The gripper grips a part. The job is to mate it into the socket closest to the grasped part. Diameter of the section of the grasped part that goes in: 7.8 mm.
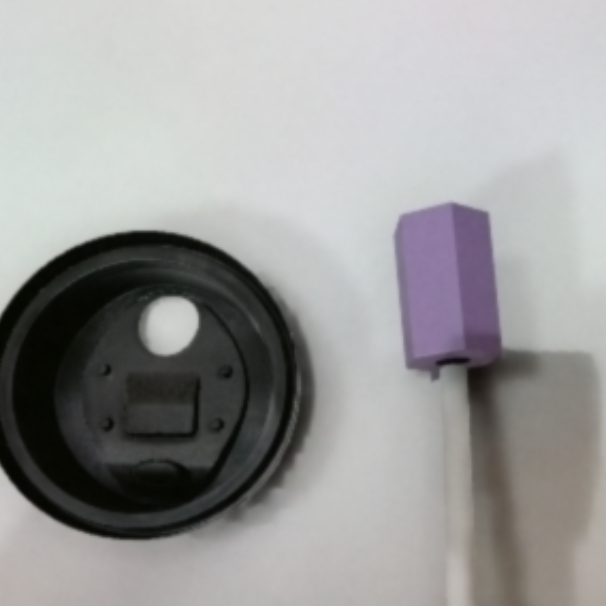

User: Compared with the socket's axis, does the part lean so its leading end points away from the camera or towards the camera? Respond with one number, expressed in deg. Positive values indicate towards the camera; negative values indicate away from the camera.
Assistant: -16

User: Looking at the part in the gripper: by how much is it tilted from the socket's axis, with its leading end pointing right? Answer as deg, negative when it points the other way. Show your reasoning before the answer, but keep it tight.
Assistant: Leading end at [453, 370]
50 mm back along its center line: [457, 541]
If it were straight, that would be at [469, 545]
The difference has a component of 11.4 px left
At about 3.67 px/mm, that's 11.4 / 3.67 = 3.1 mm
Its tail end leans asin(3.1 / 50) = 4° that way, so its leading end points right
Answer: 4
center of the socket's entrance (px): [452, 361]
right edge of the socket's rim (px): [471, 359]
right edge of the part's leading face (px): [466, 369]
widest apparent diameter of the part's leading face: 27 px
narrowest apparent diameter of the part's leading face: 12 px
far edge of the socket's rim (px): [453, 365]
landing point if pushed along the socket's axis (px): [453, 366]
